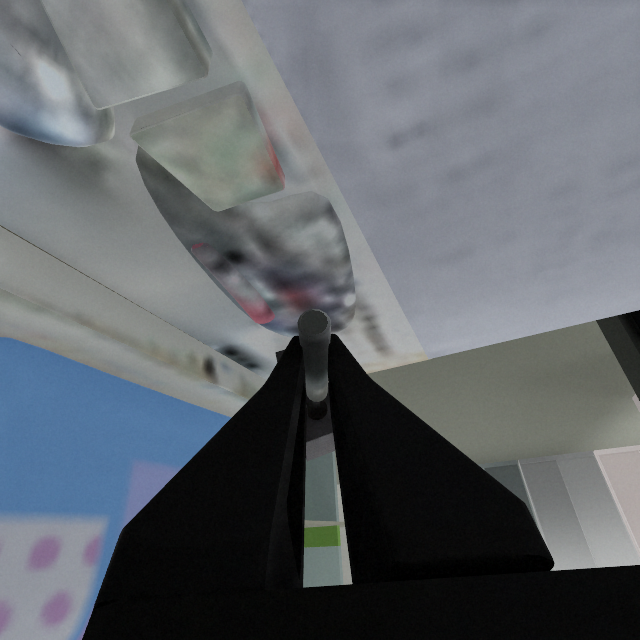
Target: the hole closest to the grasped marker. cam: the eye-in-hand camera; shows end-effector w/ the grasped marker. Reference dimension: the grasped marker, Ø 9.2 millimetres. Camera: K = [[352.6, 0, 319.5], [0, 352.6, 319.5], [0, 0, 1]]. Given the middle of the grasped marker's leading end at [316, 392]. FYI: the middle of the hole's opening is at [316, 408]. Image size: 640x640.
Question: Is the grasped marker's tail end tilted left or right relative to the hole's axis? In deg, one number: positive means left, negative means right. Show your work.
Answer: Leading end at [316, 392]
50 mm back along its center line: [315, 345]
If it were straight, that would be at [316, 334]
The difference has a component of 1.8 px left
At about 3.25 px/mm, that's 1.8 / 3.25 = 0.6 mm
Its tail end leans asin(0.6 / 50) = 1° that way, so its leading end points right
=> 1
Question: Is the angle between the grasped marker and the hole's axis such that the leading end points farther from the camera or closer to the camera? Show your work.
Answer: If it were straight, the grasped marker would be seen about 20° from end-on
It's seen about 16° from end-on
Its tail end leans 20 - 16 = 4° closer to the camera, so its leading end points farther from the camera
=> farther
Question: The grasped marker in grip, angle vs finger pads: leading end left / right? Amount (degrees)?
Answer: 0°
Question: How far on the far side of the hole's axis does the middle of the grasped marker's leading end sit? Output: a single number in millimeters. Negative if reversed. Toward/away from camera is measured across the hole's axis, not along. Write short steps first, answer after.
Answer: Leading end at [316, 392], hole at [316, 408]
Gap along the axis ≈ 15.3 mm
Pushed straight in, it lands at [316, 403]
Its miss has a component of 5.3 px farther from the camera
Scale that way ≈ 2.1 px/mm
Offset = 5.3 / 2.1 = 2.5 mm
=> 2.5
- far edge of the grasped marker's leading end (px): [316, 381]
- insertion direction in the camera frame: [-0.01, 0.53, 0.85]
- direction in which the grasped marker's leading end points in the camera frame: [0.00, 0.47, 0.88]
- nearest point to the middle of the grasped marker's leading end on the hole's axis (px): [316, 397]
